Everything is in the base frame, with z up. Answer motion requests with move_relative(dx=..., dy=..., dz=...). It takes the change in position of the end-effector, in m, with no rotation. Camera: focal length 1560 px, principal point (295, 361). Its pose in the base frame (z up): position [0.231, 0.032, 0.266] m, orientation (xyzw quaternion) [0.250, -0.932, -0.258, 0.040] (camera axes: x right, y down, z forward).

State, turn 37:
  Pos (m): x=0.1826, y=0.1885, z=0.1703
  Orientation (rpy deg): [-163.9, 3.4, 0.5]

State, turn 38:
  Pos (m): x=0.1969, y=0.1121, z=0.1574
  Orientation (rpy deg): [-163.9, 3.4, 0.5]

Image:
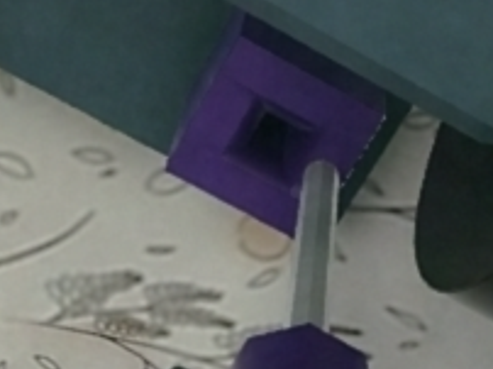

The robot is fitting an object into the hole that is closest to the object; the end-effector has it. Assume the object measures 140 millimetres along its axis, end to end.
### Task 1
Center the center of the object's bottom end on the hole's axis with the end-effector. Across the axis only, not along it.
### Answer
move_relative(dx=0.0081, dy=0.0016, dz=0.0000)
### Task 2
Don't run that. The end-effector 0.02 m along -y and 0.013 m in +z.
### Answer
move_relative(dx=0.0000, dy=-0.0200, dz=0.0130)
